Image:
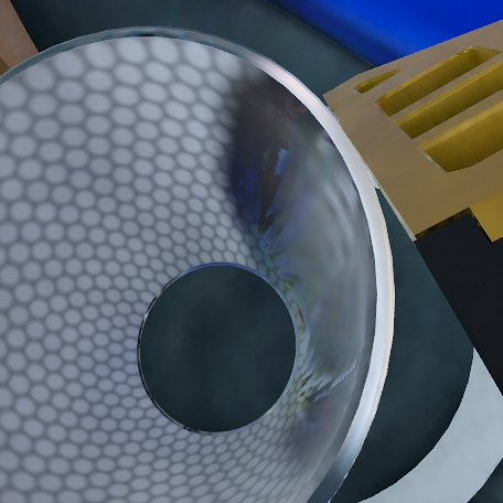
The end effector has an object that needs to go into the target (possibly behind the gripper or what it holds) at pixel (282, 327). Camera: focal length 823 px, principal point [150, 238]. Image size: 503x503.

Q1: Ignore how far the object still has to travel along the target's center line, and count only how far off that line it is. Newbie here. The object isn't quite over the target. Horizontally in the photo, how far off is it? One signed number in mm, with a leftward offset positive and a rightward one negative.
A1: +7.7 mm
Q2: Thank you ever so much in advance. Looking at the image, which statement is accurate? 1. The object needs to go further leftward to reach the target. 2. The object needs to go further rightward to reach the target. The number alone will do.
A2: 2
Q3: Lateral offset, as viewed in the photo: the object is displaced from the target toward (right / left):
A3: Left
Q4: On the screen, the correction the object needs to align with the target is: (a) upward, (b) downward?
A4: (a) upward
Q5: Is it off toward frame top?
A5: No
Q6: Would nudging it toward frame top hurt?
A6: No
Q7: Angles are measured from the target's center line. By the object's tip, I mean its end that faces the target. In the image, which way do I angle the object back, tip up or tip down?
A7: Tip down
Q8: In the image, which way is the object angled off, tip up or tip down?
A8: Tip up
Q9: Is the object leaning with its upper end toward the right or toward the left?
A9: Its upper end is leaning toward the left.
